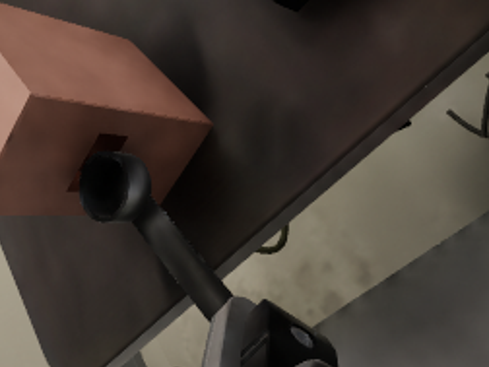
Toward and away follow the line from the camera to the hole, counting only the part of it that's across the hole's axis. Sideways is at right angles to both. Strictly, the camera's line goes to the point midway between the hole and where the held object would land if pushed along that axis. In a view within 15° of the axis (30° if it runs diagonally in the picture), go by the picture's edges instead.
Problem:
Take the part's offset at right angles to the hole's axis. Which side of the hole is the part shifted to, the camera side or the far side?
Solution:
The camera side, 1.8 mm.
